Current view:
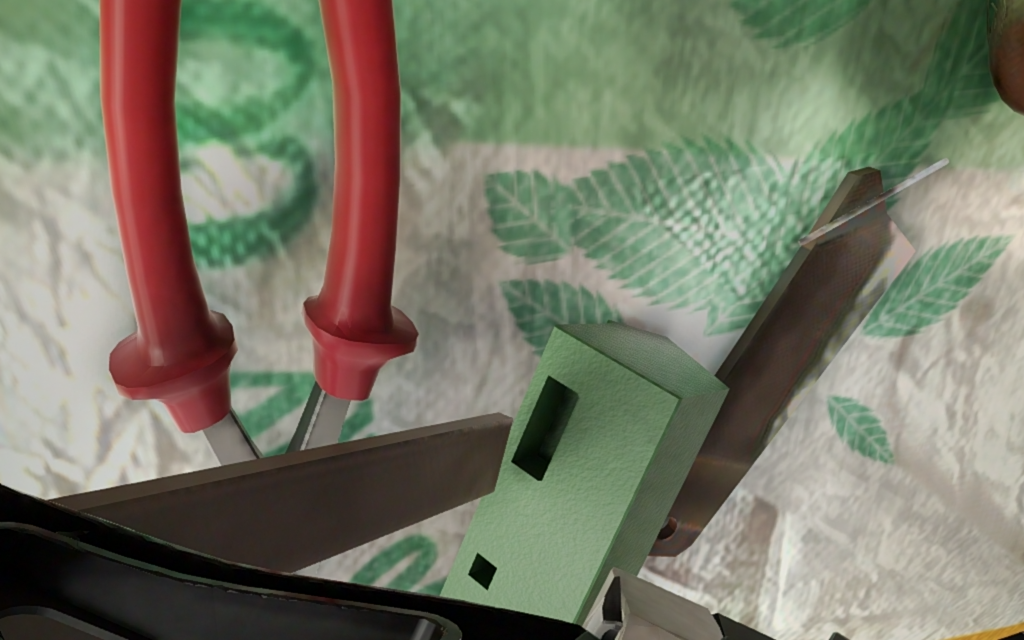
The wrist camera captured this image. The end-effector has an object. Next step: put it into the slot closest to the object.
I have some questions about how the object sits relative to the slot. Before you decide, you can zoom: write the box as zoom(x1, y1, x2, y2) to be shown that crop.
zoom(190, 250, 570, 630)
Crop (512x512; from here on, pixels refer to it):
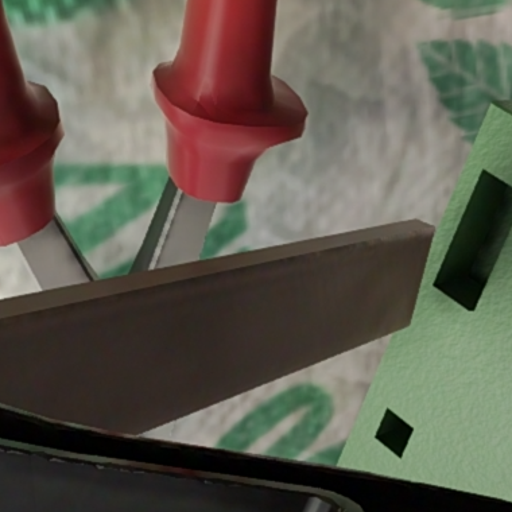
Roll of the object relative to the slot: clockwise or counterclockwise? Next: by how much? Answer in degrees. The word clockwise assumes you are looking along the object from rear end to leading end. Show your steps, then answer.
Across its leading end, its midline runs from (400, 323) to (427, 222)
Matched to the slot, that would run from (393, 319) to (434, 226)
So it's rolled about 10° counterclockwise
Final answer: counterclockwise, 10°
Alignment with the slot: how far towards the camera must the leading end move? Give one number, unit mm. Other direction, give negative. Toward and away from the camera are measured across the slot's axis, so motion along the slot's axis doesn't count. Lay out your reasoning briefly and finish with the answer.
Leading end at (413, 273), slot at (477, 241)
Gap along the axis ≈ 11.7 mm
Pushed straight in, it lands at (447, 265)
Its miss has a component of 35.2 px away from the camera
Scale that way ≈ 4.23 px/mm
Offset = 35.2 / 4.23 = 8.3 mm
Final answer: 8.3
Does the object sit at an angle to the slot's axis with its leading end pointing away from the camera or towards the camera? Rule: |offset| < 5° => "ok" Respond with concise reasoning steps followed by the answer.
If it were straight, the object would be seen about 36° from end-on
It's seen about 29° from end-on
Its rear end leans 36 - 29 = 7° towards the camera, so its leading end points away from the camera
Final answer: away
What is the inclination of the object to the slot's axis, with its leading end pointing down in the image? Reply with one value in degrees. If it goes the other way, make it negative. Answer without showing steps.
-2
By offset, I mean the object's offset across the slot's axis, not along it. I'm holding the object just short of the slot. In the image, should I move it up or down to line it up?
up
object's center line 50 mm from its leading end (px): (260, 320)
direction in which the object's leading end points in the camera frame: [0.46, -0.01, 0.89]
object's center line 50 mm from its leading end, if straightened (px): (232, 315)
